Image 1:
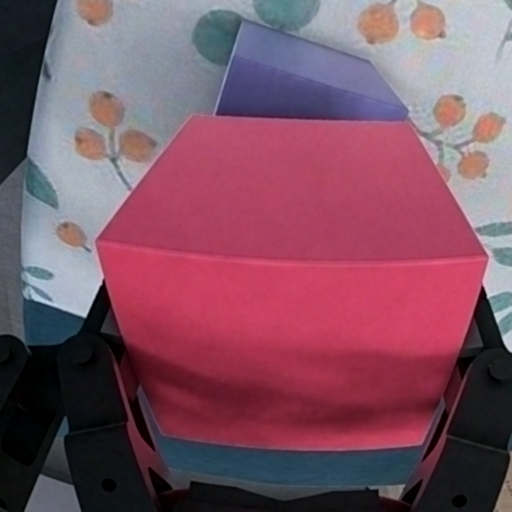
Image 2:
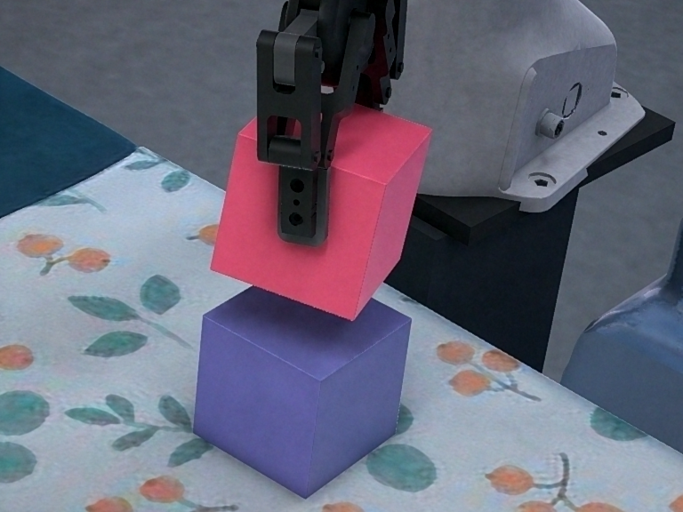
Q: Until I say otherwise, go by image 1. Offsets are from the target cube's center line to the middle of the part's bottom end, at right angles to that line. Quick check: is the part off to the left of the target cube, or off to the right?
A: It's off to the left.
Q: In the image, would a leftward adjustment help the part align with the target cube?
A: No
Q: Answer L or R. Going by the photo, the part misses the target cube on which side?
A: L
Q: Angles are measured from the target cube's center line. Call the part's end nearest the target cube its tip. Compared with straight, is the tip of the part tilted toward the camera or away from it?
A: The tip is tilted 4.4° away from the camera.
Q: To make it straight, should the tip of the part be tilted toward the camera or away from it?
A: The tip should be tilted 4.4° toward the camera.
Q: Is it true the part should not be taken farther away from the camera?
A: Yes
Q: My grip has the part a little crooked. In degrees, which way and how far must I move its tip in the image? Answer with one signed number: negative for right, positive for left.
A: 5.4°
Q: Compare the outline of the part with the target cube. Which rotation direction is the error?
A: Counterclockwise
